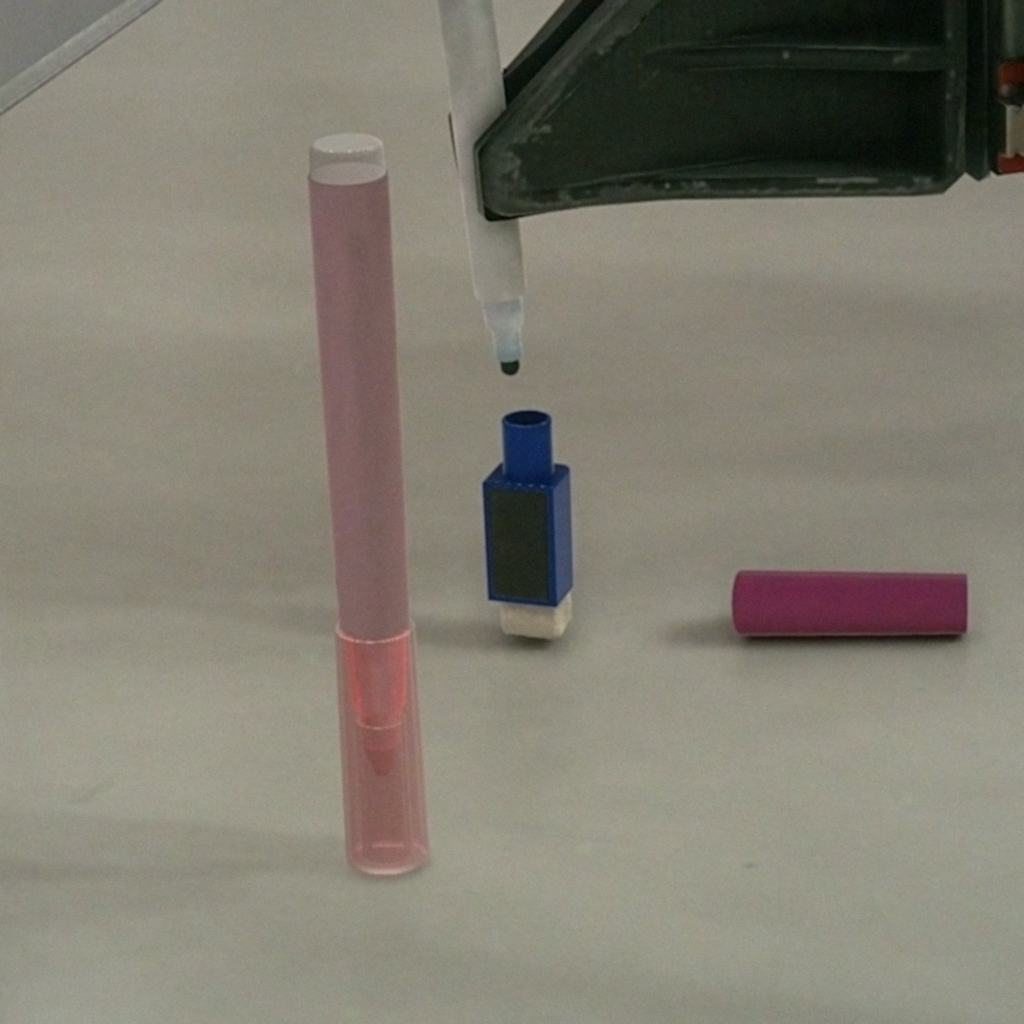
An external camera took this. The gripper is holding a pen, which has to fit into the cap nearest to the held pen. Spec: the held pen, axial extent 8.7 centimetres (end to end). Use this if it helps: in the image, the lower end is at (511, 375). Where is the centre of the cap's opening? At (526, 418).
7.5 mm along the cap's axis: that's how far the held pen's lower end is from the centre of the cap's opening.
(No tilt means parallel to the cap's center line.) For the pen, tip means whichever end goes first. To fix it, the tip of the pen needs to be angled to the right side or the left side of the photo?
It needs to be angled to the left side.
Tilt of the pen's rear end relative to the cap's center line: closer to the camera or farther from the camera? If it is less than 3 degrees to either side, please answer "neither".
neither
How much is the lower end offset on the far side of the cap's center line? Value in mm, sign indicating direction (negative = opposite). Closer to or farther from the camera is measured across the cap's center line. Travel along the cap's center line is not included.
+1.6
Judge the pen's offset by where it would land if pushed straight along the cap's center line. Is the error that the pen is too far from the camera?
Yes
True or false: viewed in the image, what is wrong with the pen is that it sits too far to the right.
False
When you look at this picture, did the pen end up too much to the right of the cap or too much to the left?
left
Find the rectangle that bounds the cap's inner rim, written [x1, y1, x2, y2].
[505, 410, 547, 425]
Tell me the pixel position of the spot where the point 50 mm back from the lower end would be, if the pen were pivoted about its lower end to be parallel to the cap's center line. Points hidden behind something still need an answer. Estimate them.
(499, 100)
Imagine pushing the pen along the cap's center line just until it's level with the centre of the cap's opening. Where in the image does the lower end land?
(512, 415)
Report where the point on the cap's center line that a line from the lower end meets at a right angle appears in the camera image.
(524, 378)
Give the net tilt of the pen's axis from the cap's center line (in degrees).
5 degrees
